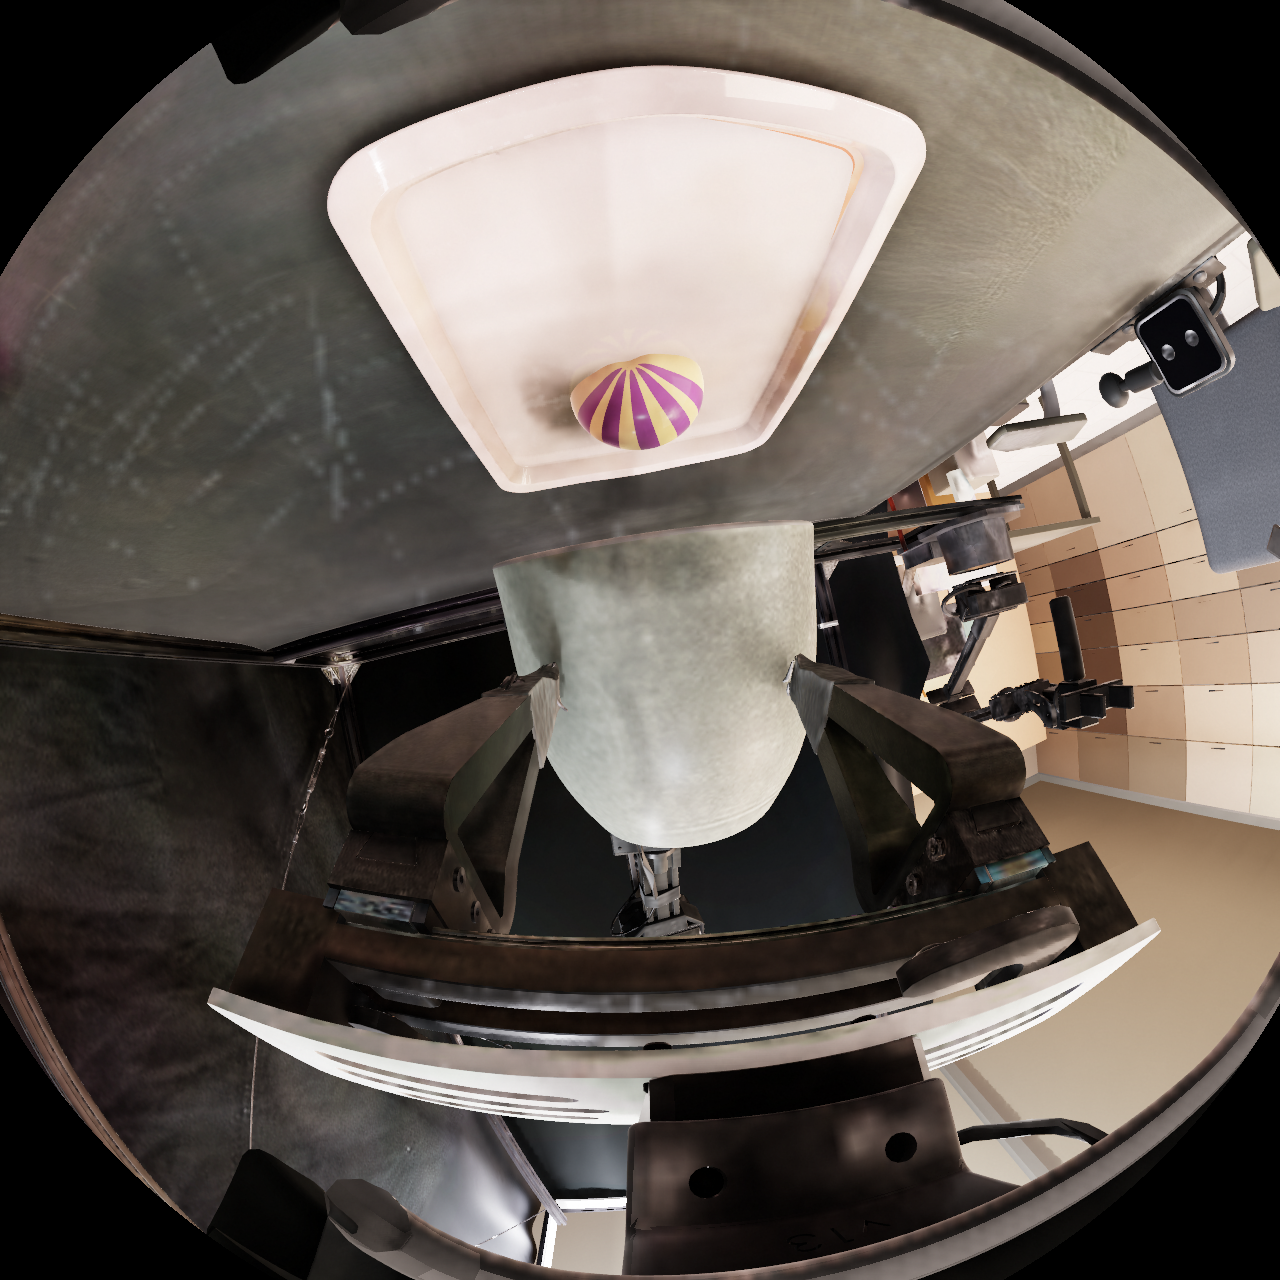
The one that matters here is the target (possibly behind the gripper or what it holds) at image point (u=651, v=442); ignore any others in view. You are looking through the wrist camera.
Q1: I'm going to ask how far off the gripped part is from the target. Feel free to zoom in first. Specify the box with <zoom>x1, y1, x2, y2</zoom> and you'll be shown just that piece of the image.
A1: <zoom>380, 240, 910, 770</zoom>
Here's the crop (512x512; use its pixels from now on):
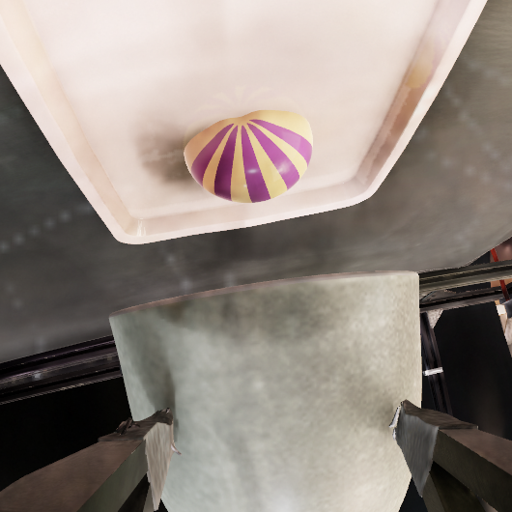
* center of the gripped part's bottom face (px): (264, 289)
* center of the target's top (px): (262, 195)
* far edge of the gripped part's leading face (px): (270, 294)
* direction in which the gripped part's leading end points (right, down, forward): [-0.13, -0.98, -0.14]
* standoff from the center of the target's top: 40.1 mm
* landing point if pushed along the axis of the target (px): (244, 202)
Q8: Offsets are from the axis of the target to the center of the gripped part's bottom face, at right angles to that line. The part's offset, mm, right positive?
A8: -8.1 mm
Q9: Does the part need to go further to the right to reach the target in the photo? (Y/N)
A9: Y
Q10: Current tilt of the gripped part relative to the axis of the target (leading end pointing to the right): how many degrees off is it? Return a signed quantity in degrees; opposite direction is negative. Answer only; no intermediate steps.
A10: 6
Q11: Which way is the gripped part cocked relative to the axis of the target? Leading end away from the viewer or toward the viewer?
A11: toward
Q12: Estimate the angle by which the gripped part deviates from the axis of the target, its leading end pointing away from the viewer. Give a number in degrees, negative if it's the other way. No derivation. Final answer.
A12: -12
